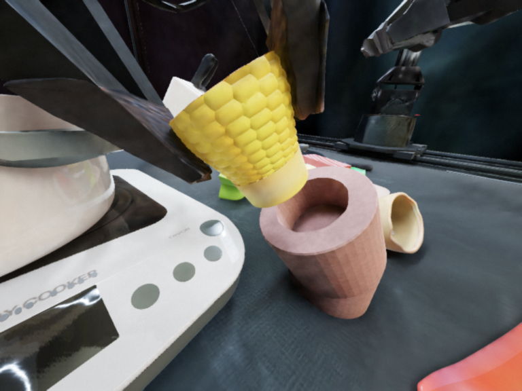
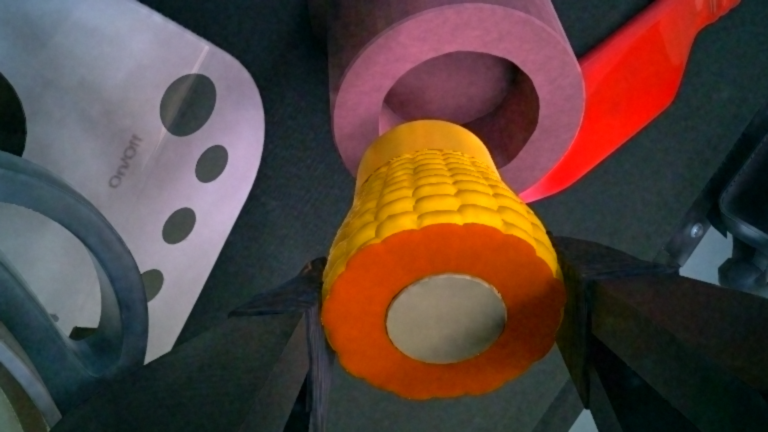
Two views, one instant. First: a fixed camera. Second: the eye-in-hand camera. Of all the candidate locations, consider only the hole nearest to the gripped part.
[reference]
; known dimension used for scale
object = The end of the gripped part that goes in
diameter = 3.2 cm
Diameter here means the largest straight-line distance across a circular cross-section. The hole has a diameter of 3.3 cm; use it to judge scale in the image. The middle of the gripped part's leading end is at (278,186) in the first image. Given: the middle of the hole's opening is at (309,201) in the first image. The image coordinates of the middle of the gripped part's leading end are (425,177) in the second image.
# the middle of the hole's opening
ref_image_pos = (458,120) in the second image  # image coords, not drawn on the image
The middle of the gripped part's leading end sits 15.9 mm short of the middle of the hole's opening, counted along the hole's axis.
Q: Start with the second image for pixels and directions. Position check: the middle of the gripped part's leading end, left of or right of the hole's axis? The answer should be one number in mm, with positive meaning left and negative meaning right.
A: +9
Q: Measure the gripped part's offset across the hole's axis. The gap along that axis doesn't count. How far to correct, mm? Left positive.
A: -9 mm
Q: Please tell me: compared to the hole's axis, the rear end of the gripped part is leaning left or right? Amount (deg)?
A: 0.6° left
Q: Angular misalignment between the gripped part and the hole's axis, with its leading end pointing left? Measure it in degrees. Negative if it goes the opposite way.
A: -0.6
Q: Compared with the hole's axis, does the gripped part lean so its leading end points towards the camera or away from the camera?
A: away
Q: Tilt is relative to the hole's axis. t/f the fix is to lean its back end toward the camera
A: false
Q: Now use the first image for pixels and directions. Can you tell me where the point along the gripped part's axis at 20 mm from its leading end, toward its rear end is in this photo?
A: (252,143)
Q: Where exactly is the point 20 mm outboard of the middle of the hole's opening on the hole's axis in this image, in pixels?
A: (293,167)
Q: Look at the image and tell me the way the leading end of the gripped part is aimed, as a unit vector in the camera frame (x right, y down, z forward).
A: [0.50, 0.74, 0.46]
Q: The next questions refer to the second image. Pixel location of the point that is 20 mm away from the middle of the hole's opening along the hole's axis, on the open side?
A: (473,183)
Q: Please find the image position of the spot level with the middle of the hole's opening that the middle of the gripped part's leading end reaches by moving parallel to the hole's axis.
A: (416,127)
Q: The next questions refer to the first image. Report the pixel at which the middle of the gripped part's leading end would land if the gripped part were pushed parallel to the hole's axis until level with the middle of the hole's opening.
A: (292,211)
